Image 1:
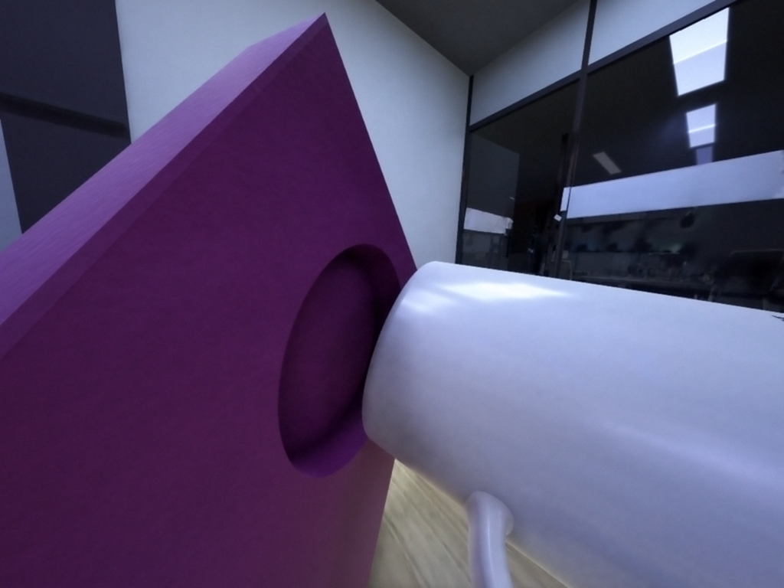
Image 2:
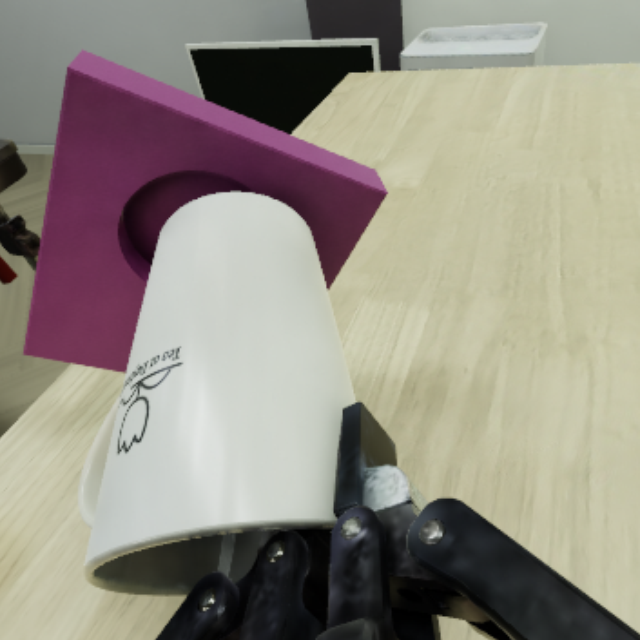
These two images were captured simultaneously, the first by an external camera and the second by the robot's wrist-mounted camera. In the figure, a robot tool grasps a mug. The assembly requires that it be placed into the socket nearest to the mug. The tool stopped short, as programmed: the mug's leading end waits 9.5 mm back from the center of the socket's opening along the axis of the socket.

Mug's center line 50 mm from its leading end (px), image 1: [553, 403]
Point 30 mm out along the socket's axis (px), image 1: [455, 369]
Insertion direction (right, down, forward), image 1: [-0.92, -0.09, 0.38]
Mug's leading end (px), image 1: [408, 344]
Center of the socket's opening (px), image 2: [200, 242]
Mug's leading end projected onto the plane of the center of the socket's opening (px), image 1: [387, 340]
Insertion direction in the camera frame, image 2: [-0.14, -0.64, 0.75]
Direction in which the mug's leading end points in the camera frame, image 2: [-0.10, -0.78, 0.62]
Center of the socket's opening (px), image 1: [366, 350]
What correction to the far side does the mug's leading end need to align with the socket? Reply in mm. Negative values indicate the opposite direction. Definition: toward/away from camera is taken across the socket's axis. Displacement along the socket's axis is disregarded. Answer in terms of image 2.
+3.9
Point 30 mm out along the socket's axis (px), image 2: [197, 282]
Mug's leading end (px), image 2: [239, 248]
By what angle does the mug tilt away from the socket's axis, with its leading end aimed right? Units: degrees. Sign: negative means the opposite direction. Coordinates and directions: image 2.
+1
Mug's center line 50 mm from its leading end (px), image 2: [239, 341]
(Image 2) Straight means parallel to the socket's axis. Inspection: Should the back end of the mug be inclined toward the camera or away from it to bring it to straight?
The back end should be inclined 11° toward the camera.
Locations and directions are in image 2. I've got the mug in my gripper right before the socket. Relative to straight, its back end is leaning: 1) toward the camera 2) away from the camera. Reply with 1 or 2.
2
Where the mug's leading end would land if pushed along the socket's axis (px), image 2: [238, 236]
